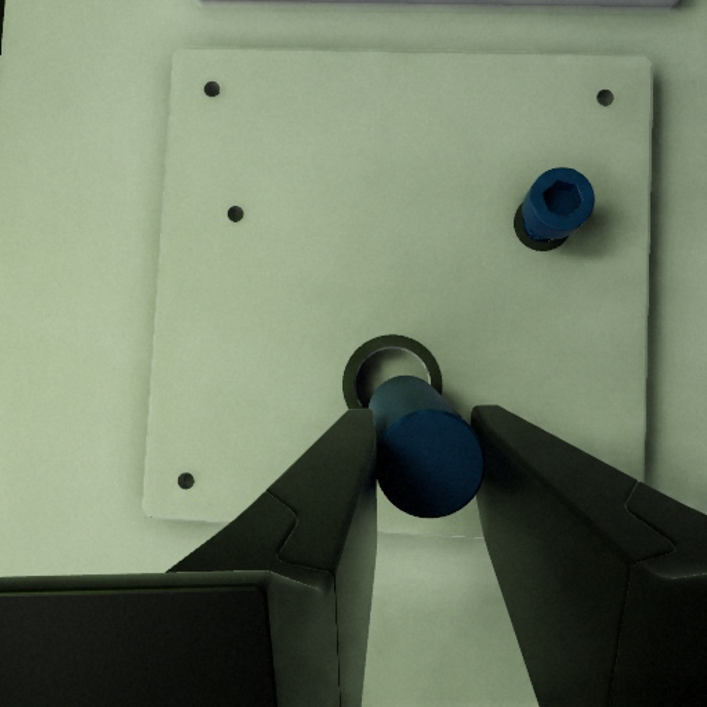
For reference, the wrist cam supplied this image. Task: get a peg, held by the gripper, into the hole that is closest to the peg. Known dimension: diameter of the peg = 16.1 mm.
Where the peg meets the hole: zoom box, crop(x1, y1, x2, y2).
crop(290, 340, 500, 550)
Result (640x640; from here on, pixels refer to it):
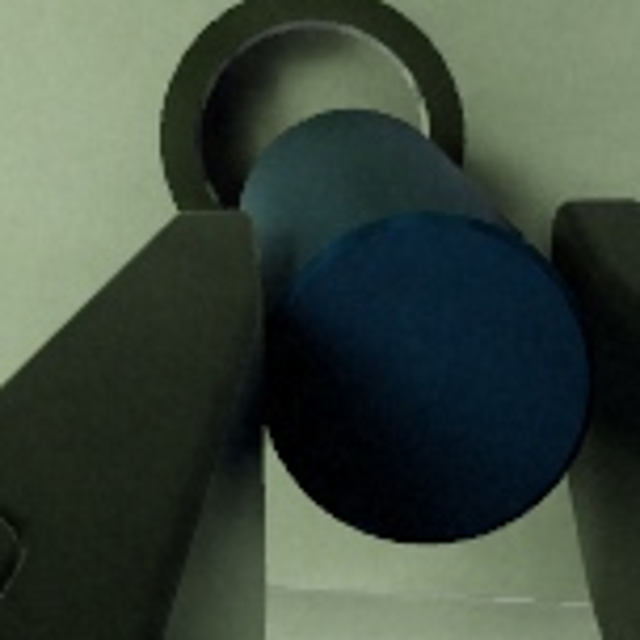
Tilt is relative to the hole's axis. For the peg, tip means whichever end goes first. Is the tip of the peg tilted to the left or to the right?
The tip is tilted to the left.
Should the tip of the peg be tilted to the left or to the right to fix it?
The tip should be tilted to the right.
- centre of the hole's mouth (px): (311, 136)
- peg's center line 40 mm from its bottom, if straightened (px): (366, 237)
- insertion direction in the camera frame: [0.06, 0.06, 1.00]
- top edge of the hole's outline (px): (311, 18)
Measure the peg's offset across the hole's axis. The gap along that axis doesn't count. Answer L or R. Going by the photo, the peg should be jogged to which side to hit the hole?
L
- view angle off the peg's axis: 10°
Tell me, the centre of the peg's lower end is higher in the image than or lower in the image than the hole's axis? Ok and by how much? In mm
lower, 6.0 mm
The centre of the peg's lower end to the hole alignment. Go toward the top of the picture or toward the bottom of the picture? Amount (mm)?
up, 6.0 mm
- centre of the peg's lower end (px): (351, 219)
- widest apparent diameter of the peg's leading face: 226 px
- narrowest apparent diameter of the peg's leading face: 222 px
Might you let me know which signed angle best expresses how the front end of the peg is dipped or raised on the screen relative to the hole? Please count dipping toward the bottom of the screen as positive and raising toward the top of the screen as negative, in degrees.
-8°
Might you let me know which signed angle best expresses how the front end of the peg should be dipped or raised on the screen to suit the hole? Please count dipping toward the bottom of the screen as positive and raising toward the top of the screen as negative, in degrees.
+8°
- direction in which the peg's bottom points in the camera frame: [0.00, -0.07, 1.00]
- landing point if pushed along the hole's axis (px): (350, 219)
